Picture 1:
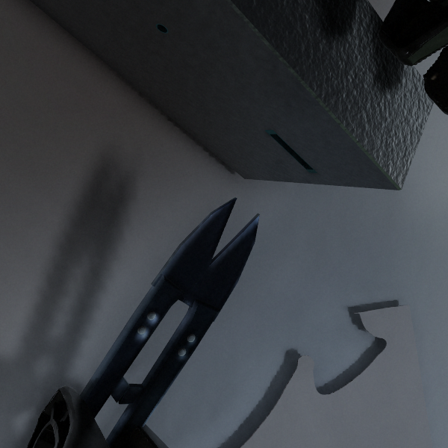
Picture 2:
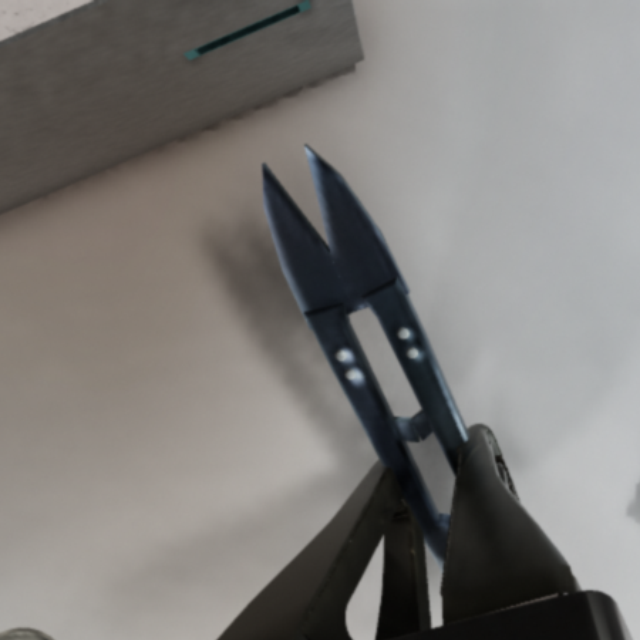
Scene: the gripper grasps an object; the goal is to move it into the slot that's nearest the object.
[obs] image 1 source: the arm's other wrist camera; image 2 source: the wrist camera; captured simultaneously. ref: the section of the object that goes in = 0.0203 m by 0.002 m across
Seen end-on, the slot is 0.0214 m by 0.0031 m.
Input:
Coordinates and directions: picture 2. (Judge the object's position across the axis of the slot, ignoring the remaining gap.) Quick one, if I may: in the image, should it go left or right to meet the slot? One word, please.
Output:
right
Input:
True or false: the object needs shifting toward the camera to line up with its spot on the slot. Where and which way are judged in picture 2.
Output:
True
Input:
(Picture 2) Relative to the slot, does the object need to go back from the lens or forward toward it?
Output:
Forward toward the lens, 5.2 mm.
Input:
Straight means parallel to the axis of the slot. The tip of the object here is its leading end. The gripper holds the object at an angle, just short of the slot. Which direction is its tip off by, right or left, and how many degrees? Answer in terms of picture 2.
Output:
Left, 3 degrees
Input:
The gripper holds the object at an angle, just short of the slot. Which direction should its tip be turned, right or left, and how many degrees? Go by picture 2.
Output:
Right, 3 degrees
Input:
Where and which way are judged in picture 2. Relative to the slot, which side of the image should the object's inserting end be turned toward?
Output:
Right
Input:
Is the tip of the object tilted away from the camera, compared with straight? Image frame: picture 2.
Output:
No
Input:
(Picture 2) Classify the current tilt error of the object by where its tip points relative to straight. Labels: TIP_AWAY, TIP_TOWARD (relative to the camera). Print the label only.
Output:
TIP_TOWARD
